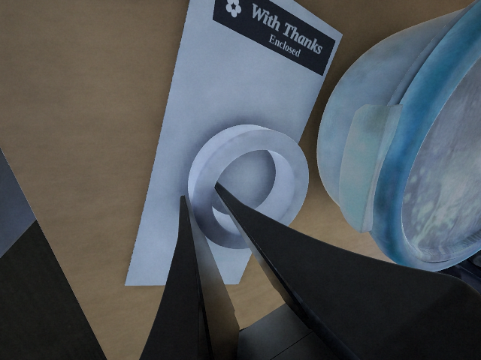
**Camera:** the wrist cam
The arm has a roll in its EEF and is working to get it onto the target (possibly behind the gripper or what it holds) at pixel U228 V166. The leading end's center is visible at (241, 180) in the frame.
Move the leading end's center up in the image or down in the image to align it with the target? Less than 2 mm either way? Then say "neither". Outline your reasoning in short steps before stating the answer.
Leading end at (241, 180), target at (228, 166)
Gap along the axis ≈ 8.7 mm
Pushed straight on, it lands at (237, 176)
Its miss has a component of 10.4 px down in the image
Scale that way ≈ 1.3 px/mm
Offset = 10.4 / 1.3 = 8.0 mm
Final answer: Up
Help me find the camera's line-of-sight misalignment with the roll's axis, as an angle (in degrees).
30°
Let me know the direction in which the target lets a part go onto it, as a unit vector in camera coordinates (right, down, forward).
[-0.33, -0.37, 0.87]
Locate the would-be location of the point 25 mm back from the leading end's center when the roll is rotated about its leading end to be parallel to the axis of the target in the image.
(255, 196)
